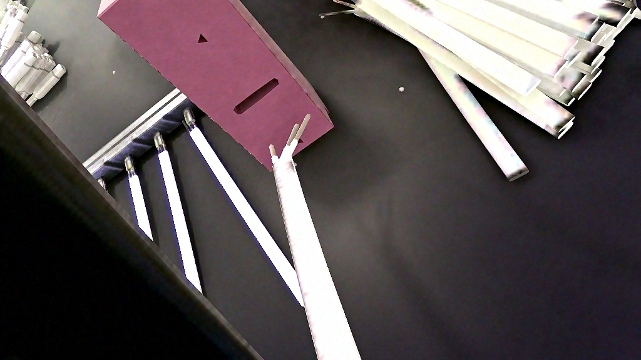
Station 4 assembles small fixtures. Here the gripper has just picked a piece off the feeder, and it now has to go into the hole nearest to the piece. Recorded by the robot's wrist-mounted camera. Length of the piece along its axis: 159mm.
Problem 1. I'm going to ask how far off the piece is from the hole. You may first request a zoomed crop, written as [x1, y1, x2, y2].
[130, 30, 440, 340]
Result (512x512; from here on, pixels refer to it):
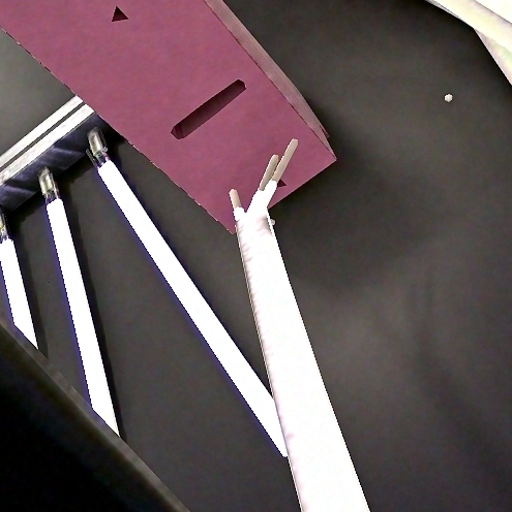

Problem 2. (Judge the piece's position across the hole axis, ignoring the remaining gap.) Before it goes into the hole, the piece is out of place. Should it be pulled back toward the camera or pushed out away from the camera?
Pulled back

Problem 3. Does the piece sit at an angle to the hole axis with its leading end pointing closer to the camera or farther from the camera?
Farther
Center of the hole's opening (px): (208, 109)
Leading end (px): (263, 167)
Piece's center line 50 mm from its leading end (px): (299, 254)
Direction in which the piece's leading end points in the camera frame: [-0.21, -0.45, 0.87]
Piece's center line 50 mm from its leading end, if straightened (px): (314, 297)
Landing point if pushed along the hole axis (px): (245, 119)
